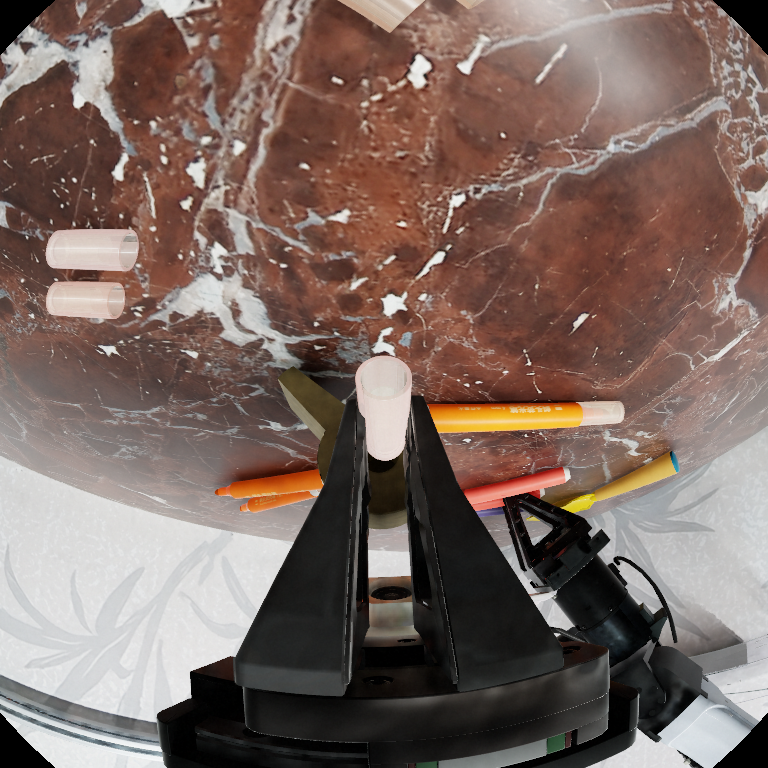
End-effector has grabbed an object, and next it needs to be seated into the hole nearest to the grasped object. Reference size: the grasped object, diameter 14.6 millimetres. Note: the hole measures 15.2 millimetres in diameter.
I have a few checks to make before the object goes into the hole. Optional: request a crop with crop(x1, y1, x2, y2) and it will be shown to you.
crop(300, 360, 440, 500)
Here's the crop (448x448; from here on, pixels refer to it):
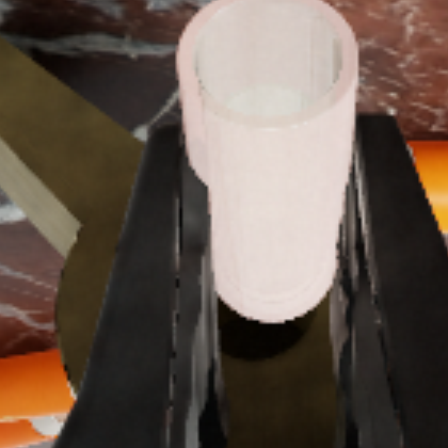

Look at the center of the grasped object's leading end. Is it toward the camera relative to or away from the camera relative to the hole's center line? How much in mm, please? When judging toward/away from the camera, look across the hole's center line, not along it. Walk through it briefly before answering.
Leading end at (271, 260), hole at (252, 299)
Gap along the axis ≈ 13.3 mm
Pushed straight in, it lands at (274, 311)
Its miss has a component of 13.4 px toward the camera
Scale that way ≈ 7.81 px/mm
Offset = 13.4 / 7.81 = 1.7 mm
Answer: 1.7 mm toward

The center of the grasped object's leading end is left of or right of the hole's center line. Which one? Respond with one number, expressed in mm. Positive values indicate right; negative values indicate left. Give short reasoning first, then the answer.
Leading end at (271, 260), hole at (252, 299)
Gap along the axis ≈ 13.3 mm
Pushed straight in, it lands at (274, 311)
Its miss has a component of 20.5 px right
Scale that way ≈ 8.62 px/mm
Offset = 20.5 / 8.62 = 2.4 mm
Answer: 2.4
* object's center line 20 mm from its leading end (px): (269, 160)
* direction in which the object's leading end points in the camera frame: [0.01, 0.59, 0.81]
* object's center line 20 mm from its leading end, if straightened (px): (267, 161)
